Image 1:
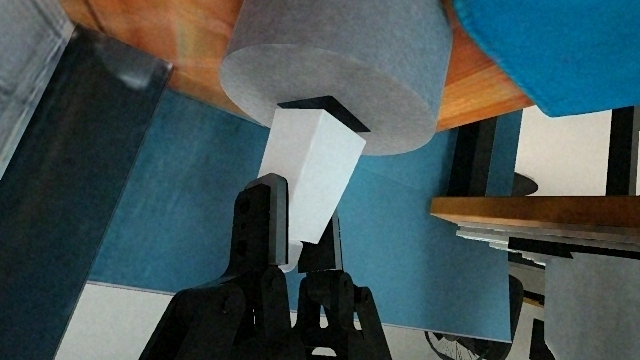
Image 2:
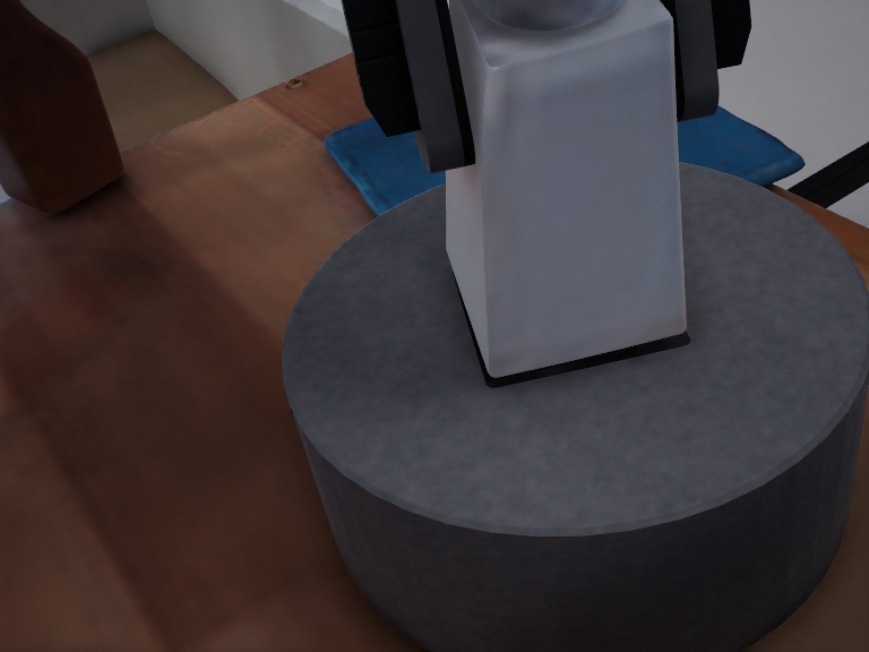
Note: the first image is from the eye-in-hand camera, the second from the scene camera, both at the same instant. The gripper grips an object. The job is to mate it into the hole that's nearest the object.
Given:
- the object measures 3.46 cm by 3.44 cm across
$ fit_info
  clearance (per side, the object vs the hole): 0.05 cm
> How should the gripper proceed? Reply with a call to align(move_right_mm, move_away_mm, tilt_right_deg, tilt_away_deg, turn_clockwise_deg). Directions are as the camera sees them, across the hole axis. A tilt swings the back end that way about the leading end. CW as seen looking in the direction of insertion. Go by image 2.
align(0.4, 0.3, -2, 7, 2)
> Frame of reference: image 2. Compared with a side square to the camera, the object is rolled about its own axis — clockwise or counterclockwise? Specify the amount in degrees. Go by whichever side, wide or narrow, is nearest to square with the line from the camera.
15 degrees counterclockwise
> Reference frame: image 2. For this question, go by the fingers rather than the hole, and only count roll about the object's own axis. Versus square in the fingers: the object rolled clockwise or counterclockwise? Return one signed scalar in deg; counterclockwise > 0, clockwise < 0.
2
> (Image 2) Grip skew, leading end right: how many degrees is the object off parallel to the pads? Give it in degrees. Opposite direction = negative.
0
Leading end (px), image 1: (321, 124)
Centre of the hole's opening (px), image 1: (324, 117)
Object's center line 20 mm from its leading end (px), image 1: (307, 162)
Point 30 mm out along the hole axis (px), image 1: (308, 175)
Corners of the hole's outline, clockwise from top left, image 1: (275, 103), (331, 95), (372, 131), (319, 134)
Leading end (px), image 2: (559, 289)
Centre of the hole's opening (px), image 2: (563, 304)
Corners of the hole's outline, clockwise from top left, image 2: (451, 269), (629, 230), (693, 344), (487, 390)
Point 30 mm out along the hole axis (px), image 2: (549, 160)
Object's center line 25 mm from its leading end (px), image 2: (555, 178)
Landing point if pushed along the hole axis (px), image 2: (561, 305)
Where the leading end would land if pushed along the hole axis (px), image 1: (323, 117)
